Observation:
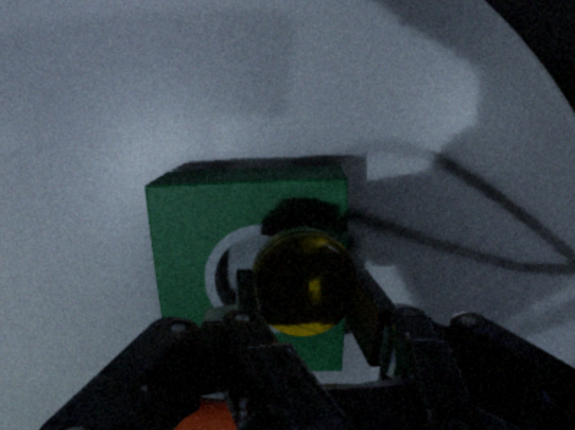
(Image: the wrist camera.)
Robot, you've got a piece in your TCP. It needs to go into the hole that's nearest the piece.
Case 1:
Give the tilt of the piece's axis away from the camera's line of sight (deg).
20 degrees

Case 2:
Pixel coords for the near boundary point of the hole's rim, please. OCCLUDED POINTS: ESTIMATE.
[267, 235]

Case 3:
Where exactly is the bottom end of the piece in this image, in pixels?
[300, 276]

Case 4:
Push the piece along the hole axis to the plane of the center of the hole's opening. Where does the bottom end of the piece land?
[300, 268]

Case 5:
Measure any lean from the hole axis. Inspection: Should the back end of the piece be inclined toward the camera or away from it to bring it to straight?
The back end should be inclined 6° away from the camera.

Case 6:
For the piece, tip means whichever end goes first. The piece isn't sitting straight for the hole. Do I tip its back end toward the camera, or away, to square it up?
Away

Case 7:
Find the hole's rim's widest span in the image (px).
98 px

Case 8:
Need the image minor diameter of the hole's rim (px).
89 px

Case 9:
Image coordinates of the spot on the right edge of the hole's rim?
[312, 287]

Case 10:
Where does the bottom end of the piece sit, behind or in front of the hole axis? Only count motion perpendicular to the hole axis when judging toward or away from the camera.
in front

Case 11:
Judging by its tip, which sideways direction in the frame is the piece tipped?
Left

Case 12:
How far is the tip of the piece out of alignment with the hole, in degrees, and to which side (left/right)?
7 degrees, left

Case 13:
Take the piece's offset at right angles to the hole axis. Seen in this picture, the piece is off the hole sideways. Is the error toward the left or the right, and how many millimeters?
Toward the right, 15 mm

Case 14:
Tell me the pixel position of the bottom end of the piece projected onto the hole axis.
[261, 289]

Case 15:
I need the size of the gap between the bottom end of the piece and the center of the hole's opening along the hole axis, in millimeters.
8 mm

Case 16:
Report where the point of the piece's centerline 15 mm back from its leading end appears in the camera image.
[306, 288]

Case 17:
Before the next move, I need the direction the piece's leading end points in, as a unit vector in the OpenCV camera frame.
[0.03, -0.23, 0.97]

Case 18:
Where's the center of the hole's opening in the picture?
[263, 282]
